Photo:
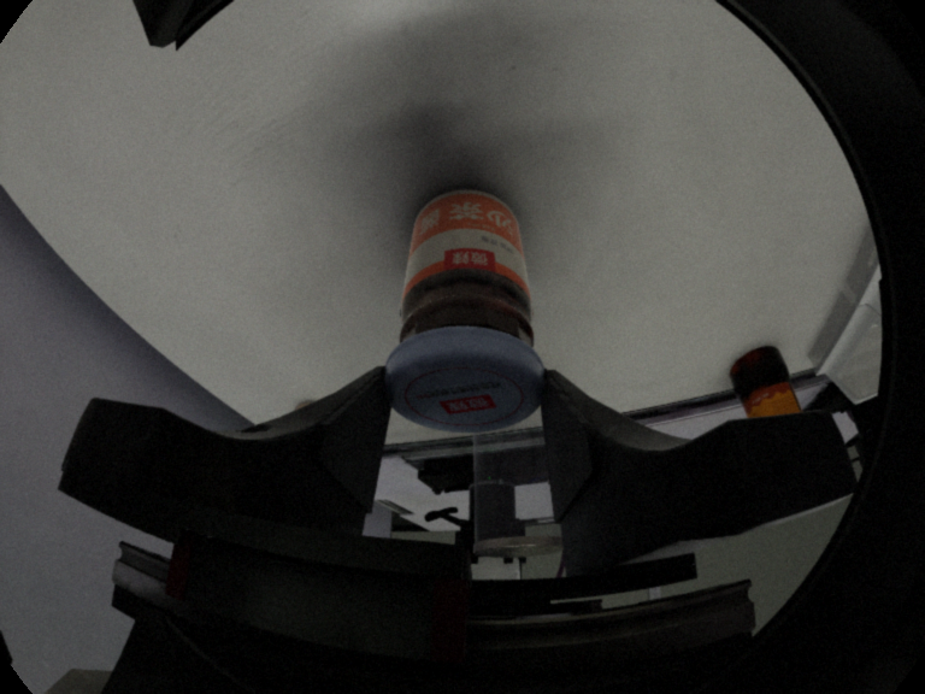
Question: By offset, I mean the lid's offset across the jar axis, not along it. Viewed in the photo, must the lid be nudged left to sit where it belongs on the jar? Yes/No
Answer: No
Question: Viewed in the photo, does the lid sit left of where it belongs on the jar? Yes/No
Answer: Yes
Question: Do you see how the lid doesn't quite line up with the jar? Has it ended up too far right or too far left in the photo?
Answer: It's ended up too far left.
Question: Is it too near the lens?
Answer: Yes
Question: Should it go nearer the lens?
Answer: No
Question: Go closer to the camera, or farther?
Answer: Farther.
